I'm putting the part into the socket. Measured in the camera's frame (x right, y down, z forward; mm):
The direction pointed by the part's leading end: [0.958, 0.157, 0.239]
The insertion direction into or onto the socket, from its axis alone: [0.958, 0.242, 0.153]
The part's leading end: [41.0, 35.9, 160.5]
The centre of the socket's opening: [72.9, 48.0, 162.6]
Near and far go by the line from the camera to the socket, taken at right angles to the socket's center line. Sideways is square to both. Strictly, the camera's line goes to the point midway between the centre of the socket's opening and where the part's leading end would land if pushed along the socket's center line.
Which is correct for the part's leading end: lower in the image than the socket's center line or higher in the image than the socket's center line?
Higher
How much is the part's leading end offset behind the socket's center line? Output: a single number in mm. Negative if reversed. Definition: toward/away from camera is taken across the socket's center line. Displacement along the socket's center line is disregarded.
2.3
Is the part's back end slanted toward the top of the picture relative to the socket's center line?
No
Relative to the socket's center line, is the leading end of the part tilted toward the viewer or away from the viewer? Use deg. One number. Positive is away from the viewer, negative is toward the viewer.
4
